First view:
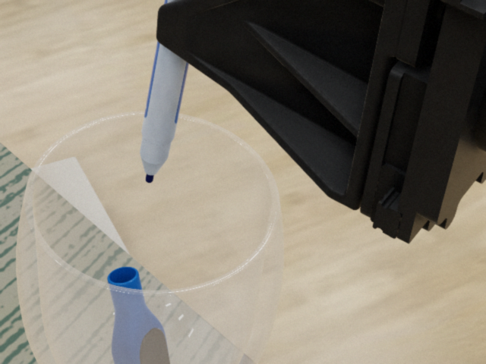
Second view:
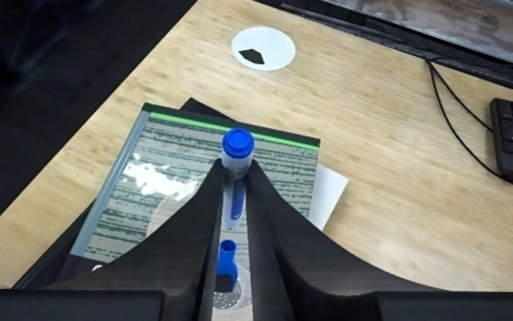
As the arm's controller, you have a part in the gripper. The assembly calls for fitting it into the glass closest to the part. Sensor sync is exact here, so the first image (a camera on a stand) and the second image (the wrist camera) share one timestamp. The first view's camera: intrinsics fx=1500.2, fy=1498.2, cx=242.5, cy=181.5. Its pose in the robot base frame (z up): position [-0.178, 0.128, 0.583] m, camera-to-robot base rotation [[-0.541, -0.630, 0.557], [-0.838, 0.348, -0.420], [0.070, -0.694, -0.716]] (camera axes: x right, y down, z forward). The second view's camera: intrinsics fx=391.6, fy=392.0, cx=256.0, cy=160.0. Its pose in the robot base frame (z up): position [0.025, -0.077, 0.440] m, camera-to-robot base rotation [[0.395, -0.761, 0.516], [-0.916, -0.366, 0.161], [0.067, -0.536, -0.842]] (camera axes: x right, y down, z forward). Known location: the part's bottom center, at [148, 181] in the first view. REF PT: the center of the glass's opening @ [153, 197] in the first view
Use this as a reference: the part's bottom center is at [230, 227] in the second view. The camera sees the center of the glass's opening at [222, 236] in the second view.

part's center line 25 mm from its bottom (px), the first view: [159, 126]
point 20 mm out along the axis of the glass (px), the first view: [155, 151]
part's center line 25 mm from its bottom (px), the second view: [231, 212]
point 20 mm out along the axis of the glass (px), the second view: [222, 221]
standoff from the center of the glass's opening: 1.2 mm
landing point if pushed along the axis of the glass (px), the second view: [230, 228]
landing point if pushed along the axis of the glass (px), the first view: [148, 184]

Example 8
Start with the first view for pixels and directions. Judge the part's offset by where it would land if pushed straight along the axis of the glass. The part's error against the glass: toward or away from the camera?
Away

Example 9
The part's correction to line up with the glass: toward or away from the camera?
Toward

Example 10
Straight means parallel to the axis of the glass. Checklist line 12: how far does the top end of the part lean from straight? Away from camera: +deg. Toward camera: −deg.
-2°

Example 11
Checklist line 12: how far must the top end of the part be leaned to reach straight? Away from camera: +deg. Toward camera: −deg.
2°

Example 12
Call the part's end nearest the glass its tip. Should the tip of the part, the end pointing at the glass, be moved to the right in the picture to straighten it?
Yes

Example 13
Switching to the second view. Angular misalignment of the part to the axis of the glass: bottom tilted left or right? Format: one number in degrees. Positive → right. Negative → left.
-1

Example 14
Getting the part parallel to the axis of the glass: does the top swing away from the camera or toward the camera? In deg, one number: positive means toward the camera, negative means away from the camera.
-6
